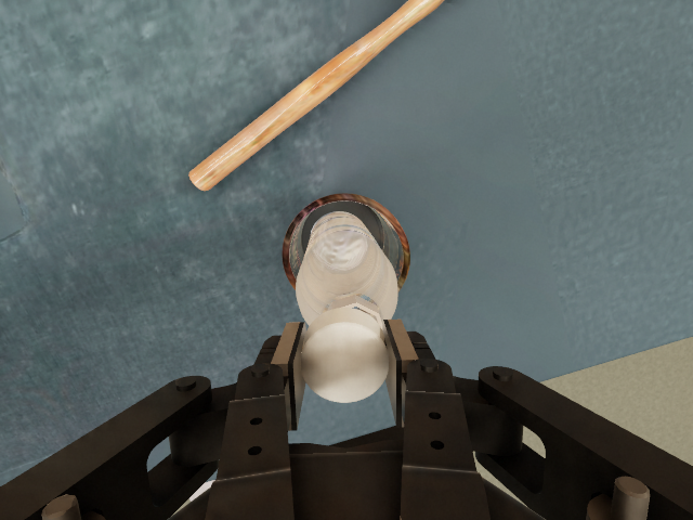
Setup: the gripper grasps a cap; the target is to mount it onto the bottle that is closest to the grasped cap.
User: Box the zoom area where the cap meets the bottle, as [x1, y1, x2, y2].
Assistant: [280, 260, 420, 400]
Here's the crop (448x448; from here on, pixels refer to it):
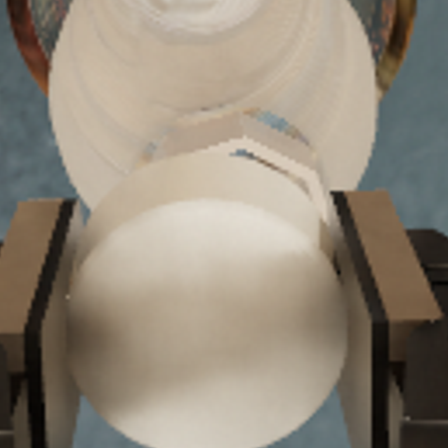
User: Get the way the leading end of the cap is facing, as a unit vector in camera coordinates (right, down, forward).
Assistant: [-0.01, -0.26, 0.97]
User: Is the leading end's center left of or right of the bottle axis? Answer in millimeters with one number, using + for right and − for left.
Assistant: -4
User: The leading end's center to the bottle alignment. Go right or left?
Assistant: right
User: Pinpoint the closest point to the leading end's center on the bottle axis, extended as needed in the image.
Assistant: (236, 253)
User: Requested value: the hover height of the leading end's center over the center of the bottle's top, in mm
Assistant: 4 mm
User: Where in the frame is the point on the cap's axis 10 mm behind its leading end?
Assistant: (206, 318)
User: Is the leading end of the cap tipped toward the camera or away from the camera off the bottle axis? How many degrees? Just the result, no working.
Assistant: toward, 3.4°
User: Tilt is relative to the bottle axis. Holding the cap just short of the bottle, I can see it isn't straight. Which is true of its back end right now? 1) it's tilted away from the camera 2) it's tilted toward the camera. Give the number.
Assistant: 1
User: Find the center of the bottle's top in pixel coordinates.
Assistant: (234, 238)
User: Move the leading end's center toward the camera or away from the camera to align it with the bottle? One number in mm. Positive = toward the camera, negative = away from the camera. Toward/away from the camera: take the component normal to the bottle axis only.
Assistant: 2
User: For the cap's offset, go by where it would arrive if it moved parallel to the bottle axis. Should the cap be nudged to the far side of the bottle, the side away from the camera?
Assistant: No
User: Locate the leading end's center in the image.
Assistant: (205, 275)
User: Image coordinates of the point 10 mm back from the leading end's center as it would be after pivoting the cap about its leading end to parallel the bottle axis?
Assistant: (208, 312)
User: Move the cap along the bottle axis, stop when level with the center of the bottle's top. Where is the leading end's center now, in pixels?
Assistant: (204, 260)
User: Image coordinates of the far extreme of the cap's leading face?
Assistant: (219, 391)
